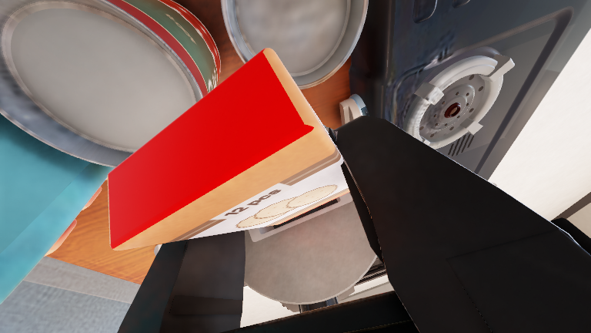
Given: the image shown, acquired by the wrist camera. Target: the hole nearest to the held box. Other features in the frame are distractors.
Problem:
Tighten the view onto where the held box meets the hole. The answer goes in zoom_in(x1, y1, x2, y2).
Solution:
zoom_in(110, 3, 440, 333)
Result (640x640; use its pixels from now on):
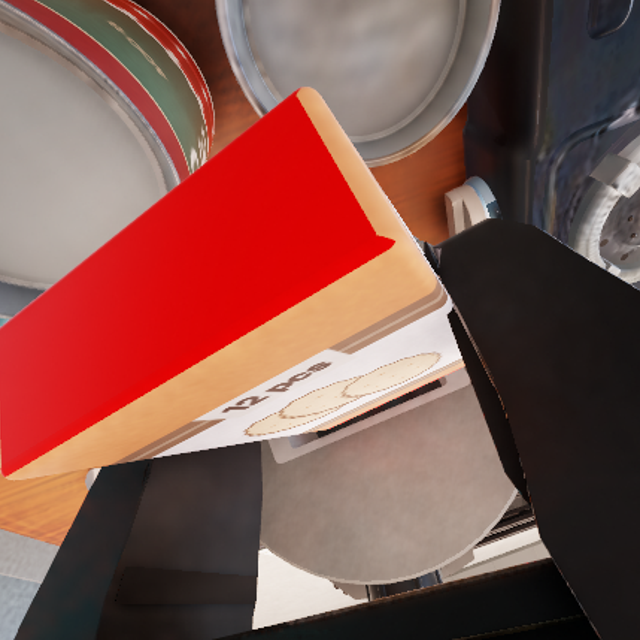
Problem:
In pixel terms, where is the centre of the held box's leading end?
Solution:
[387, 363]
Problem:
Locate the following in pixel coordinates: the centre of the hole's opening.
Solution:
[354, 385]
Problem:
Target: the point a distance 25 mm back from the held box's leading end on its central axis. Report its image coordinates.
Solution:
[347, 353]
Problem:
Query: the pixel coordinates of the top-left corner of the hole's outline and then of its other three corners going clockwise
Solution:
[269, 387], [418, 322], [448, 384], [289, 451]
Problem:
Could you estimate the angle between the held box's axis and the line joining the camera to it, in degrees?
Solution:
20
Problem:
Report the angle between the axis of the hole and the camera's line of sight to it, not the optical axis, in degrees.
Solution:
13
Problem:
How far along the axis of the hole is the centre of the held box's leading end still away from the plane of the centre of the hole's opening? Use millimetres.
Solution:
Can't tell exactly from nearly end-on: roughly 3 to 15 mm. A side view would settle it.
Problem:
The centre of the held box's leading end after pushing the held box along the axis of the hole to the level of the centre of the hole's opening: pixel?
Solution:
[390, 367]
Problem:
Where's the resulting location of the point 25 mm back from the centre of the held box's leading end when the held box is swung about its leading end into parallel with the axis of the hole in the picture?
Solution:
[373, 345]
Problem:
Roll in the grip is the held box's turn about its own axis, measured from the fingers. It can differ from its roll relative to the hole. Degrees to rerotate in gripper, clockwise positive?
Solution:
+2°
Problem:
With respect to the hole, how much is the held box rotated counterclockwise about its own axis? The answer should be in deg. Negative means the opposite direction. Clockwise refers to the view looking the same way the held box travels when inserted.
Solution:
0
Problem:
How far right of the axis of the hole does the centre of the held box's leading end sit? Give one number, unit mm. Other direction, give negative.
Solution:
10.6
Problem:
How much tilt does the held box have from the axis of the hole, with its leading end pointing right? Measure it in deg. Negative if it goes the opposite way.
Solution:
13
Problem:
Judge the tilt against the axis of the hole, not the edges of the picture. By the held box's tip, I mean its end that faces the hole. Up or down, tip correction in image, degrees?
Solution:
Down 3°
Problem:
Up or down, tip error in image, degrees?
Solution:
Up 3°
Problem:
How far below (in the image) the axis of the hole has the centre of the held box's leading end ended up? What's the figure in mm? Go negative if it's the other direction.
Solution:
-5.1
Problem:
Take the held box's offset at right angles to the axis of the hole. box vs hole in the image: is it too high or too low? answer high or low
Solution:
high
